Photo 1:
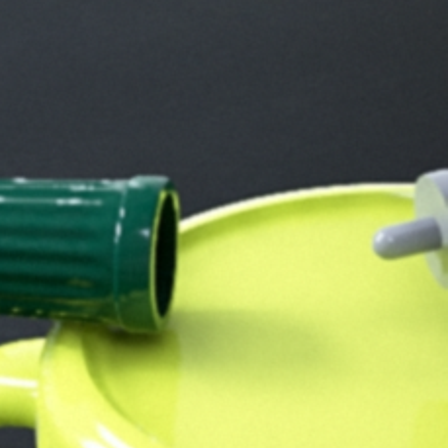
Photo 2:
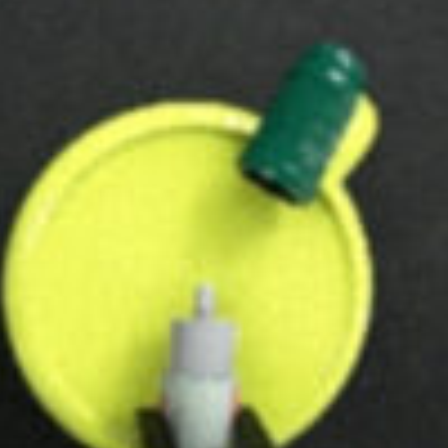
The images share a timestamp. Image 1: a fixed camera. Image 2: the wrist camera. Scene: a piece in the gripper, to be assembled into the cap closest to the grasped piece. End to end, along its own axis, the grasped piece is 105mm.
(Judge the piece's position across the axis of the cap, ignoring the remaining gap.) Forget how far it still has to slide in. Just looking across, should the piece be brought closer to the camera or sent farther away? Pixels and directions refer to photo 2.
farther away
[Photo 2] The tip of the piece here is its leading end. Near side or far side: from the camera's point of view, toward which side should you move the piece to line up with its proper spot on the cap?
Far side
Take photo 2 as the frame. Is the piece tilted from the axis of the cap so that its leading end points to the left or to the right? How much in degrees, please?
27 deg left
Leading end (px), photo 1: (372, 247)
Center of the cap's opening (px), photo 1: (165, 255)
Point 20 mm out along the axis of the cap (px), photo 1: (335, 264)
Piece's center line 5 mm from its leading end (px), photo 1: (414, 237)
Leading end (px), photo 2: (205, 282)
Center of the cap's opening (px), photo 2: (270, 187)
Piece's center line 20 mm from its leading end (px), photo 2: (200, 380)
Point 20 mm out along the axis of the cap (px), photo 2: (224, 269)
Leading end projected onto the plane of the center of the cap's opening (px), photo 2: (263, 179)
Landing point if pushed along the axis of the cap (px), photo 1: (159, 237)
